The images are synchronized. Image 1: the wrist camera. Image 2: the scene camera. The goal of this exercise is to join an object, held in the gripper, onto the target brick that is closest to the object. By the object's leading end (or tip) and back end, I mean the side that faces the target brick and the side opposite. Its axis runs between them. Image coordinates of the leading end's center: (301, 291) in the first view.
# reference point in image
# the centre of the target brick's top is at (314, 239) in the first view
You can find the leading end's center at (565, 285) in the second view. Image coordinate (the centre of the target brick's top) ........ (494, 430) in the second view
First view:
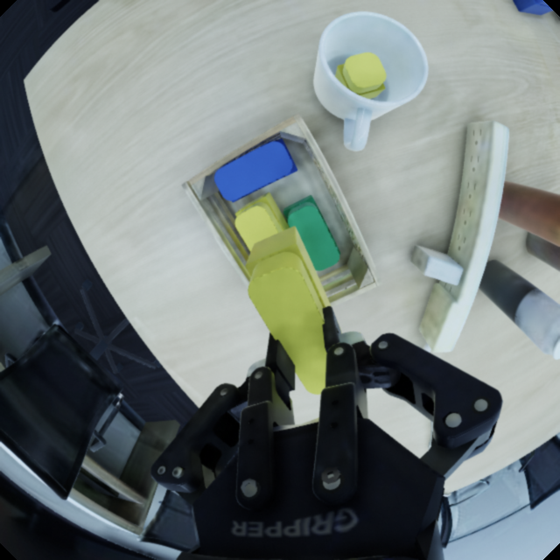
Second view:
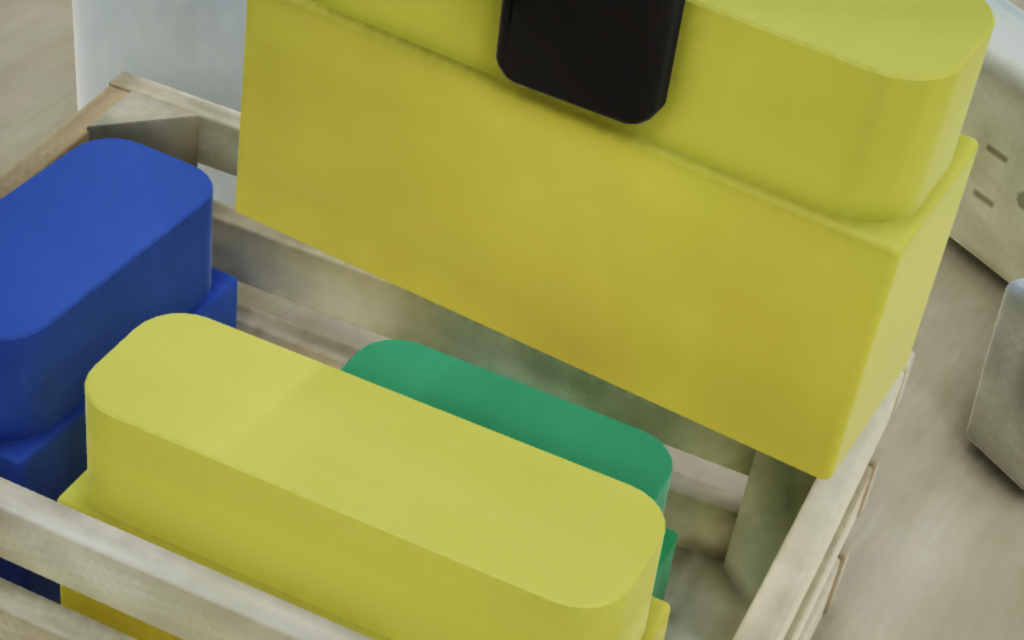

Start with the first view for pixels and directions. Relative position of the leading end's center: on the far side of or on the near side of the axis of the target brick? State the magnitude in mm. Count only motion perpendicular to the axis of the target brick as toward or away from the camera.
Far side, 22.9 mm
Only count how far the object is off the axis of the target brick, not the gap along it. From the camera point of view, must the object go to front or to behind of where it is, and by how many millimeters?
To front, 22.9 mm
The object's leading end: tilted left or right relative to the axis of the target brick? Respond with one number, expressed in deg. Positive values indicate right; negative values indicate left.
-1
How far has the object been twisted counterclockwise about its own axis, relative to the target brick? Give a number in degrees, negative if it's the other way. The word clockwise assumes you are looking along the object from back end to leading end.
-4
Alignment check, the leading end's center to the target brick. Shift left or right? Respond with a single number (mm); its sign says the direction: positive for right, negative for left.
14.8
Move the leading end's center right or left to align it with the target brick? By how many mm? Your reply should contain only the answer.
Right, 14.8 mm
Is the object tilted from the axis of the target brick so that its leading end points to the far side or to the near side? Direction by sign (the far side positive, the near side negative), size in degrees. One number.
-1
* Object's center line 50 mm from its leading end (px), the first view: (304, 333)
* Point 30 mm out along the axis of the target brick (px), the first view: (316, 250)
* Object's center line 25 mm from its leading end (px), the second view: (593, 140)
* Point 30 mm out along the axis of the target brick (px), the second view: (513, 289)
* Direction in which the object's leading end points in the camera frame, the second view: [-0.13, 0.78, 0.61]
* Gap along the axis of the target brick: 51.6 mm
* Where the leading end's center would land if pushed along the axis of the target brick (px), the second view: (527, 543)
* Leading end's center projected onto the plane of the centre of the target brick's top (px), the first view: (300, 265)
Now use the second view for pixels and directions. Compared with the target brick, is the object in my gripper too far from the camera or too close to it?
It's too close to the camera.
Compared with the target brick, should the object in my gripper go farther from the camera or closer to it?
It should go farther from the camera.
